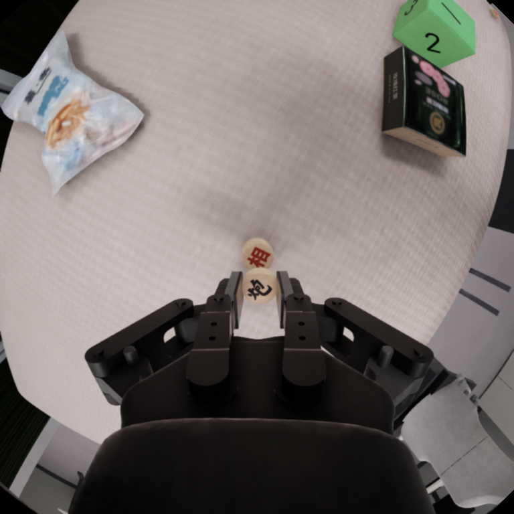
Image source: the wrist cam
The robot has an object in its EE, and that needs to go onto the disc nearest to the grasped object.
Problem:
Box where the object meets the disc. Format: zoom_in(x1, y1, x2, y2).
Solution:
zoom_in(200, 220, 300, 320)
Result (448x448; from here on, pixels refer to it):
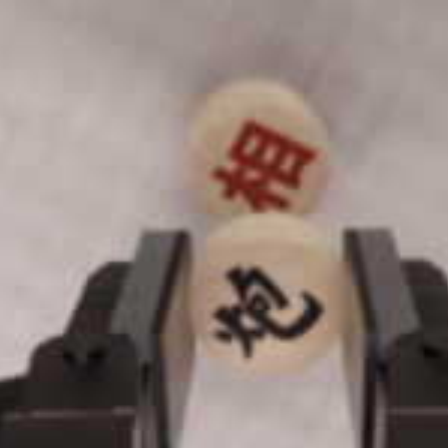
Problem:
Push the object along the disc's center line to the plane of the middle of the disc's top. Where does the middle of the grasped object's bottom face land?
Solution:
[260, 247]
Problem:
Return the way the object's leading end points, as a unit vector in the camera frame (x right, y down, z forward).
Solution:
[0.02, -0.30, 0.95]
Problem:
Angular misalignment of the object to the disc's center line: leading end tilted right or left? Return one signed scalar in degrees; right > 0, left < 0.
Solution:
6
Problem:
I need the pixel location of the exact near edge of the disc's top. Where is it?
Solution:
[243, 104]
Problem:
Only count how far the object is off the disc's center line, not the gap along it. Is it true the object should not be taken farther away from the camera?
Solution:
Yes
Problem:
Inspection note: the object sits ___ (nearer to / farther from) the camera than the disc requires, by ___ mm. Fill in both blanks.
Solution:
Farther from, 12.7 mm
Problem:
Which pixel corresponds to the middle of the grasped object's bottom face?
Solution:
[268, 280]
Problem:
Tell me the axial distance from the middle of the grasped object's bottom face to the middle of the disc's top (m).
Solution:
0.0145 m
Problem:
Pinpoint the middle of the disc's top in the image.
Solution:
[261, 171]
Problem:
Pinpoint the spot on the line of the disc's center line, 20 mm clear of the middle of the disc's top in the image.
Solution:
[273, 211]
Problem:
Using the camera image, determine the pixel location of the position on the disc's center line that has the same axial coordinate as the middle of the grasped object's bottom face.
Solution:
[269, 199]
